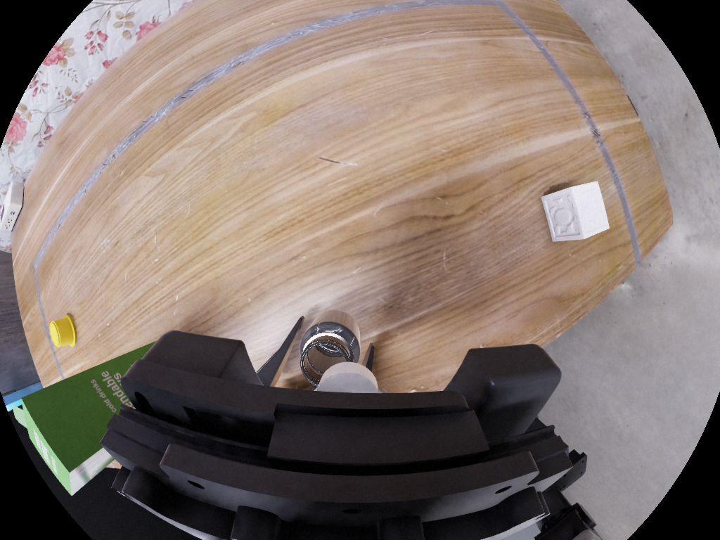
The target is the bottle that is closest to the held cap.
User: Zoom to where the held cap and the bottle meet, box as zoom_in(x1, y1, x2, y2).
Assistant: zoom_in(230, 290, 400, 460)
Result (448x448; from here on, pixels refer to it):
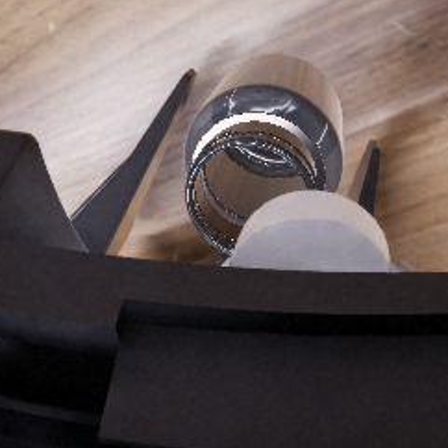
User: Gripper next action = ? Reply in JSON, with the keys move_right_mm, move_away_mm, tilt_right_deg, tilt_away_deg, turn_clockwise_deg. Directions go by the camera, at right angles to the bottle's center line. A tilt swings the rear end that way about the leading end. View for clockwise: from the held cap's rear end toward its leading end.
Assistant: {"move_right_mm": -17.7, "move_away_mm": -9.7, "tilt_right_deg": 1, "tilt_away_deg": 4, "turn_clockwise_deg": 0}
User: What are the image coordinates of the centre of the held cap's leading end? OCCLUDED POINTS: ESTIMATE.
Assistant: (312, 260)
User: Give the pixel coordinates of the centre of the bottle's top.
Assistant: (249, 201)
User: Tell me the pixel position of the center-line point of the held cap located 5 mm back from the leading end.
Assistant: (311, 269)
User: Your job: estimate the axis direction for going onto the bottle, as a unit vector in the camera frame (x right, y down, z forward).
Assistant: [0.00, -0.04, 1.00]
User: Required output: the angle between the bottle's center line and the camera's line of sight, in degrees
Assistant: 24°
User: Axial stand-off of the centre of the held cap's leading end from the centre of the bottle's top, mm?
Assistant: 6.8 mm
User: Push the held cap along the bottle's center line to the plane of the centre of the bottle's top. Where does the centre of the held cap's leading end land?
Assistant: (313, 248)
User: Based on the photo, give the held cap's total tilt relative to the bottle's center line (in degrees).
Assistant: 4°
